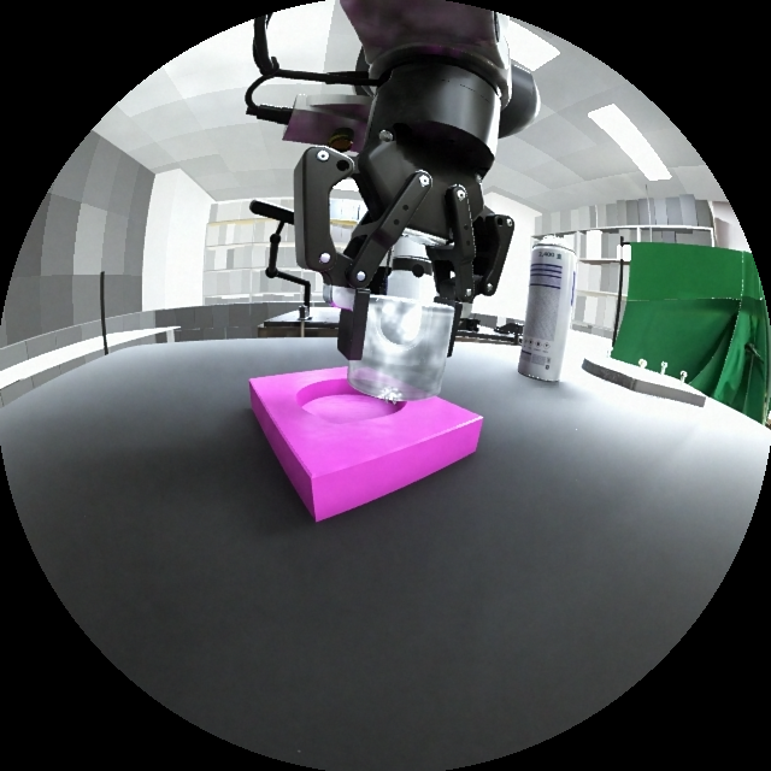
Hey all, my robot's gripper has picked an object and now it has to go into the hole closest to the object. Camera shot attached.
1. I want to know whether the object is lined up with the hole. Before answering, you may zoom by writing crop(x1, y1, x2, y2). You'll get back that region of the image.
crop(250, 250, 510, 510)
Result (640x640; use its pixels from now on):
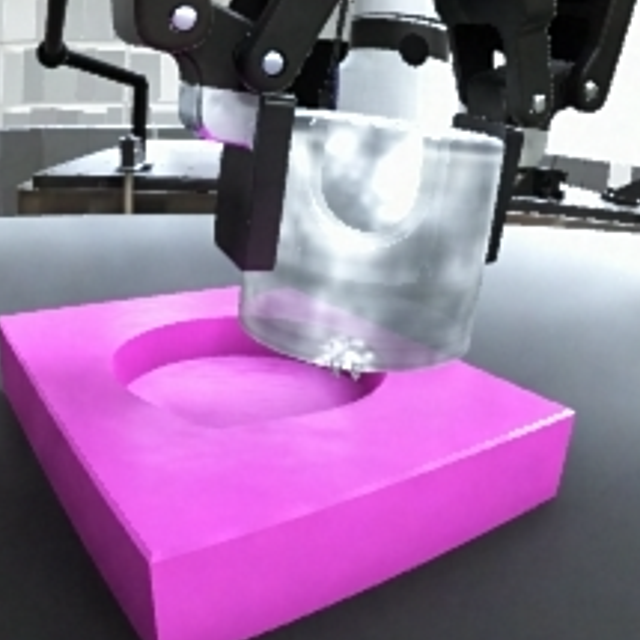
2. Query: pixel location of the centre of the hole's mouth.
(246, 361)
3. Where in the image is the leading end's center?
(352, 325)
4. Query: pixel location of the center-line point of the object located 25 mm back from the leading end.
(365, 227)
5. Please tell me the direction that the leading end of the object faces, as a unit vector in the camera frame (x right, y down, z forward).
[-0.12, 0.93, 0.35]
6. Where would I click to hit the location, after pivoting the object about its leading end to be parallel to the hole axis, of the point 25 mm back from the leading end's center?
(360, 225)
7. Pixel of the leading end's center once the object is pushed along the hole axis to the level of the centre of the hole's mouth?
(352, 336)
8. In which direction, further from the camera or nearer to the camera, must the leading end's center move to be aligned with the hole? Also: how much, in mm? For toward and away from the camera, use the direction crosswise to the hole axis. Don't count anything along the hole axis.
21.1 mm nearer
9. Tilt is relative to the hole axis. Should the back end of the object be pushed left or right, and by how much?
Left, 3°
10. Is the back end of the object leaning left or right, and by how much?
Right, 3°
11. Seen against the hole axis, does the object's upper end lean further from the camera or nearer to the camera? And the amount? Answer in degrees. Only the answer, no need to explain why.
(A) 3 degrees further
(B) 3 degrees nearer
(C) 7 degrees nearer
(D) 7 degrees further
B
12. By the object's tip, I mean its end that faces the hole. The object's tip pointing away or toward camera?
away
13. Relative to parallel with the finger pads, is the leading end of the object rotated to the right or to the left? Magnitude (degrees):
0 degrees
